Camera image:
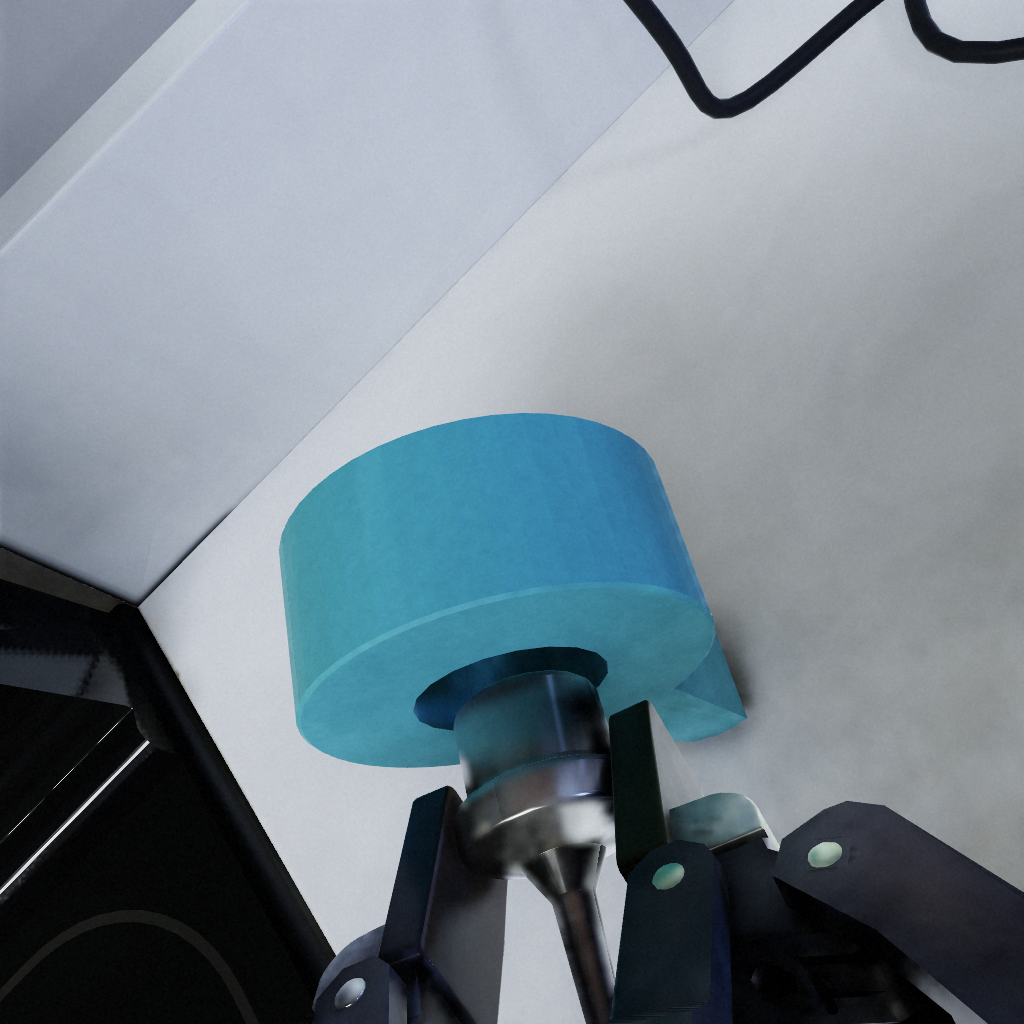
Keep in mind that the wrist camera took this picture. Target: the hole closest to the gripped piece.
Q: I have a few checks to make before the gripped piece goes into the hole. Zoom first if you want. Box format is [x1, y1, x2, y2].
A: [140, 394, 770, 1024]
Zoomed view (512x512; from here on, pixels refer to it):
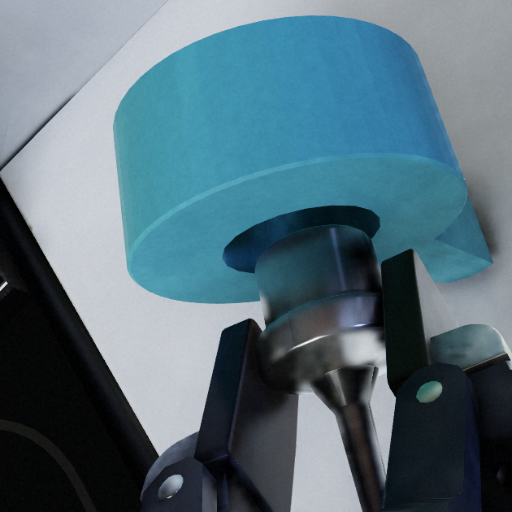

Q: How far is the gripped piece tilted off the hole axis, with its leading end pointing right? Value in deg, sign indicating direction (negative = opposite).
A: -1

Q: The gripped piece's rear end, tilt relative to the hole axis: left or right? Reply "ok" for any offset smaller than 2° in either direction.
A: ok

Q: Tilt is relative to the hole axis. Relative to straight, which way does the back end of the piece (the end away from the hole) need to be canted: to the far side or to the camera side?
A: Far side

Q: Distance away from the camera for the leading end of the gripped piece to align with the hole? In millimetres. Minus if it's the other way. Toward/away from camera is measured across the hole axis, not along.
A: -2.5

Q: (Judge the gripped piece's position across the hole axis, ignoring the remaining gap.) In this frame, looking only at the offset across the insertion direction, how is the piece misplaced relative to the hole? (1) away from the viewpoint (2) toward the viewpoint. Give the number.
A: 1

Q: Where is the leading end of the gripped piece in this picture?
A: [312, 254]

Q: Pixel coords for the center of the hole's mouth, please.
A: [302, 241]

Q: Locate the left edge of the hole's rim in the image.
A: [223, 261]

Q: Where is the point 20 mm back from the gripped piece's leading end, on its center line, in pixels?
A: [335, 342]

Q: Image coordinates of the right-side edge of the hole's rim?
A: [380, 222]

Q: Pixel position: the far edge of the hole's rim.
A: [308, 267]

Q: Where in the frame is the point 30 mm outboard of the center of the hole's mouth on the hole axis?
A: [336, 385]

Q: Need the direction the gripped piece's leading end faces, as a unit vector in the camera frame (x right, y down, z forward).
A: [-0.22, -0.75, 0.62]

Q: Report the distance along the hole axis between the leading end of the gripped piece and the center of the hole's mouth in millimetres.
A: 2.3 mm

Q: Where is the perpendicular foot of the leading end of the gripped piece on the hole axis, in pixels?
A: [304, 251]

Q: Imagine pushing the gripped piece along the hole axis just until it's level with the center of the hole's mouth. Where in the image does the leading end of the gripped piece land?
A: [310, 244]

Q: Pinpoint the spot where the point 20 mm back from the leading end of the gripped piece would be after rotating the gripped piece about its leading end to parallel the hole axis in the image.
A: [335, 346]

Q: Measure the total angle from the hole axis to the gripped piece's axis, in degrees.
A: 7
